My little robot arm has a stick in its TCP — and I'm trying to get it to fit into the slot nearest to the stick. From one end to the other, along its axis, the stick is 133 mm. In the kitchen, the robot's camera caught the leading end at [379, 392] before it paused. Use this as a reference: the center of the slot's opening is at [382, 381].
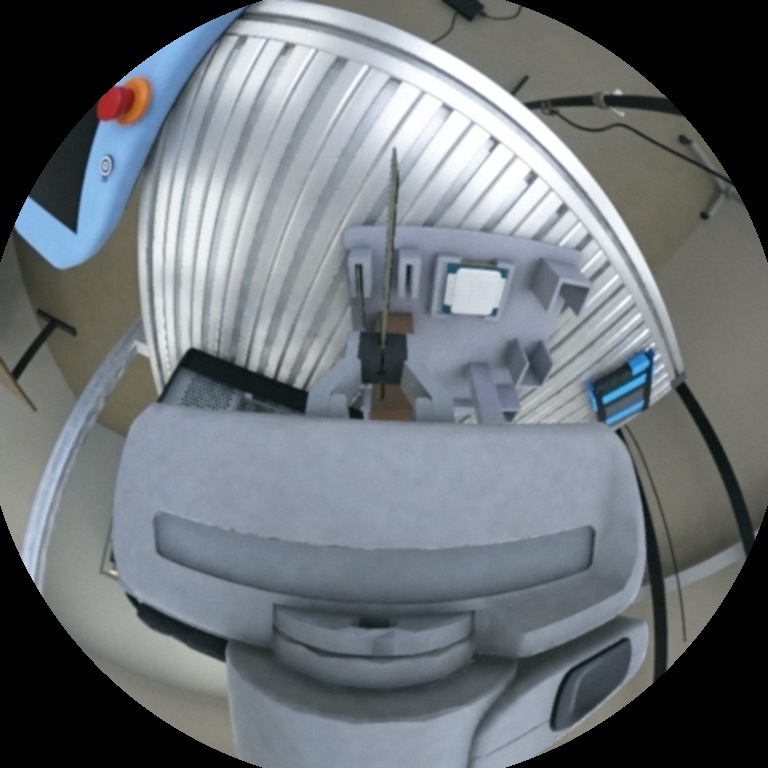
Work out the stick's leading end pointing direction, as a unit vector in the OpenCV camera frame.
[-0.04, 0.52, 0.85]
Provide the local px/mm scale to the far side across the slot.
1.1
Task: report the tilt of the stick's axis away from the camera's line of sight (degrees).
29.9
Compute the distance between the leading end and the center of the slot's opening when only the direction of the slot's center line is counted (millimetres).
9.8
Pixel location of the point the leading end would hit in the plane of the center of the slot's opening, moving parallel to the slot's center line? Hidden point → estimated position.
[379, 401]
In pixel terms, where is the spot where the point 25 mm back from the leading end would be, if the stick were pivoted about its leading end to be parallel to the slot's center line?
[378, 363]
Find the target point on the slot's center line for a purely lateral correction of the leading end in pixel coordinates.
[382, 372]
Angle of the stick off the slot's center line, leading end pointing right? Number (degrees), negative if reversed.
-2.5
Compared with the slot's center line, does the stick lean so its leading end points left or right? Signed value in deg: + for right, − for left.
-2.5
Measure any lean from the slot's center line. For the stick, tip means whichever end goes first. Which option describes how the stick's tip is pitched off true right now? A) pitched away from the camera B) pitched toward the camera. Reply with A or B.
A
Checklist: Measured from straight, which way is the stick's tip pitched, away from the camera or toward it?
The tip is pitched 9.1° away from the camera.
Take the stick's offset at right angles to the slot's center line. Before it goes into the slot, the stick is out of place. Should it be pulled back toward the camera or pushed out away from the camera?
Pushed out
